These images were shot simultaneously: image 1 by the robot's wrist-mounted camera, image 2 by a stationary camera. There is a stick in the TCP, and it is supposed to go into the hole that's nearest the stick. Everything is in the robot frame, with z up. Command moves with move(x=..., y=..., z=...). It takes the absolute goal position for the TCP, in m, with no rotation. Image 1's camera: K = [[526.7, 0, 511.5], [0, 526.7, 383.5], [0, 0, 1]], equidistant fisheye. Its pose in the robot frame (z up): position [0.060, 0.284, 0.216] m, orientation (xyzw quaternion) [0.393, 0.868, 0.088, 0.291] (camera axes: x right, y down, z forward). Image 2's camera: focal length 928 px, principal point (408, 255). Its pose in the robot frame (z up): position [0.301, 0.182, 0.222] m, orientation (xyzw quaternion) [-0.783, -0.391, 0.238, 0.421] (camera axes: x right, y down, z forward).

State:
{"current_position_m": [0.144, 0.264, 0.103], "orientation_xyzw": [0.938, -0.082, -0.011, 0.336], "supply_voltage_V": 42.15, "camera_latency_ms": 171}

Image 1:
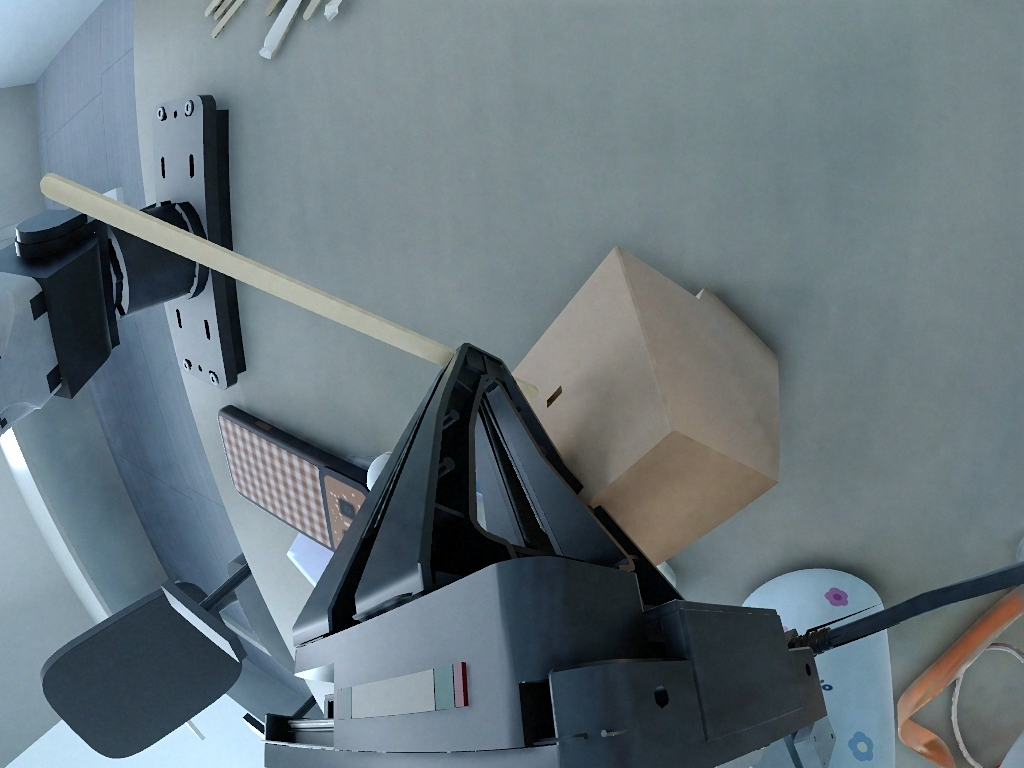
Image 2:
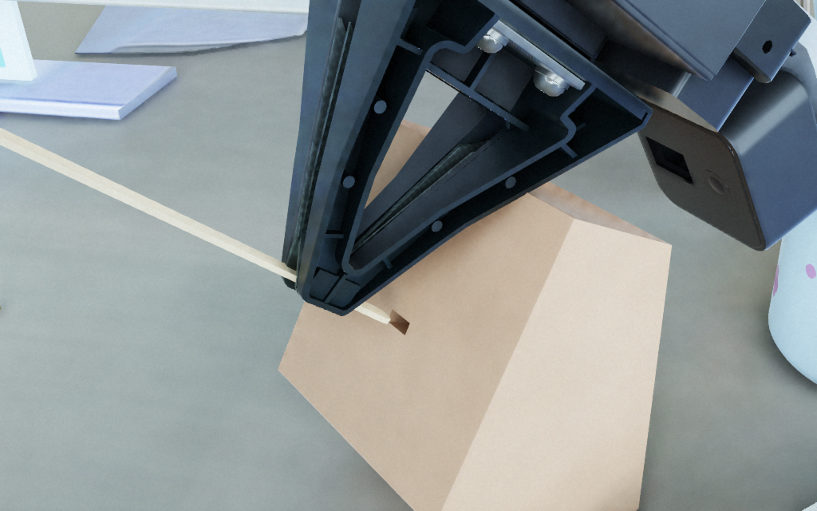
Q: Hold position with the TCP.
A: move(x=0.144, y=0.264, z=0.103)

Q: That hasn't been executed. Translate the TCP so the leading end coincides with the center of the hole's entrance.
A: move(x=0.142, y=0.268, z=0.099)
